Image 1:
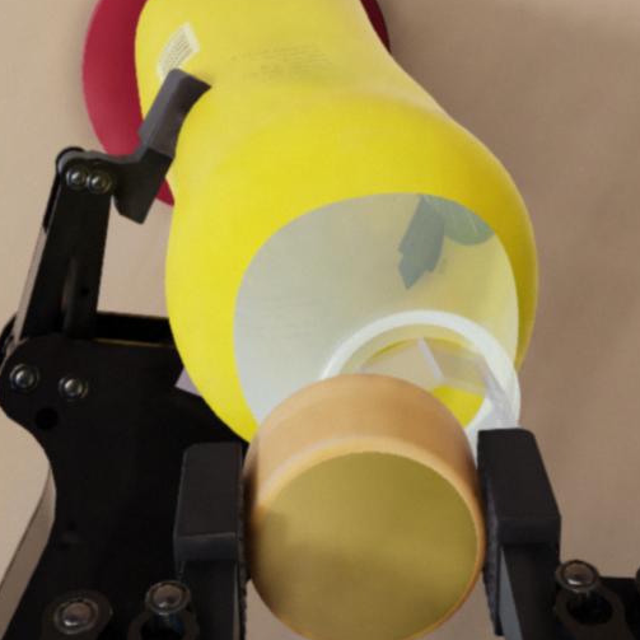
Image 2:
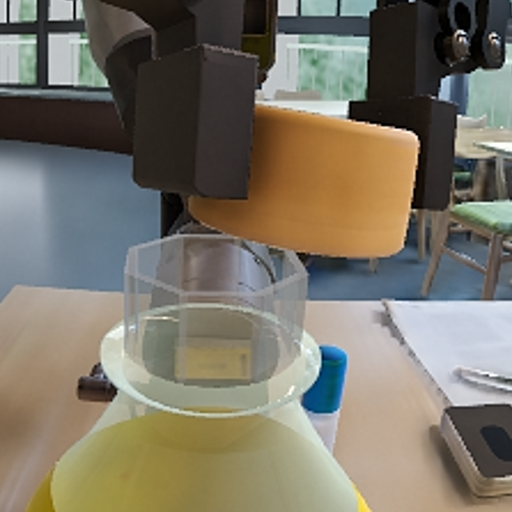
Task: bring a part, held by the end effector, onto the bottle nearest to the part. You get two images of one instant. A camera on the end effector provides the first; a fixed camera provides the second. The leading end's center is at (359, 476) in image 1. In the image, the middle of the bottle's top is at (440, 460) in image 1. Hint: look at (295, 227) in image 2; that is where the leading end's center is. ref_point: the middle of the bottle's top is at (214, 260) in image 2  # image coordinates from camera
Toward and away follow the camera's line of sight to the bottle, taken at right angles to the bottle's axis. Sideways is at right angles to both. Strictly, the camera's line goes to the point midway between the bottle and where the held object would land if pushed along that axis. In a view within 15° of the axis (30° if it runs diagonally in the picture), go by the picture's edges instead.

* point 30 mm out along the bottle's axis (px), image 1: (505, 593)
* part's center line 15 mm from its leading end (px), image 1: (366, 544)
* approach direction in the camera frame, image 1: [-0.18, -0.22, 0.96]
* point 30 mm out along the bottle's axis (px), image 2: (222, 37)
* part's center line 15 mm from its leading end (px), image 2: (313, 123)
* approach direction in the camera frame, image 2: [-0.03, 0.97, 0.23]
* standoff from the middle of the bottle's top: 3.8 mm
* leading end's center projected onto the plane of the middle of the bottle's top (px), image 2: (293, 252)
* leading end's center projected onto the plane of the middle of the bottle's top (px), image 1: (353, 462)
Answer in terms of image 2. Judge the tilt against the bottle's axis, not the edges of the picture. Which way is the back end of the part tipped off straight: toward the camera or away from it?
The back end is tipped away from the camera.
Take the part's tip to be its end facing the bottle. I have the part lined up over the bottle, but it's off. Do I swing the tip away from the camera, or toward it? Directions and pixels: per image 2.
Away from the camera.
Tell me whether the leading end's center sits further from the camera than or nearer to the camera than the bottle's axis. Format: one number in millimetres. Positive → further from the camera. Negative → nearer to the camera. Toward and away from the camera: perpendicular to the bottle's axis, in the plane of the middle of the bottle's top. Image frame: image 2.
5.7
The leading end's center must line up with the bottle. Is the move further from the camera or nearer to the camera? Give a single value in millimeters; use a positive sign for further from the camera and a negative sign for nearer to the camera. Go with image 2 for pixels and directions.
-5.7
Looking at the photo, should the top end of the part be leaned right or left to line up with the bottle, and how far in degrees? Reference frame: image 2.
Left, 6°
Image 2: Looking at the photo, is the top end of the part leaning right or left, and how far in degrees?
Right, 6°
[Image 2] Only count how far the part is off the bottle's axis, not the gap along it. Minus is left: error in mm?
11.1 mm
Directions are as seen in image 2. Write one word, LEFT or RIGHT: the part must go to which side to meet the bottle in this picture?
LEFT
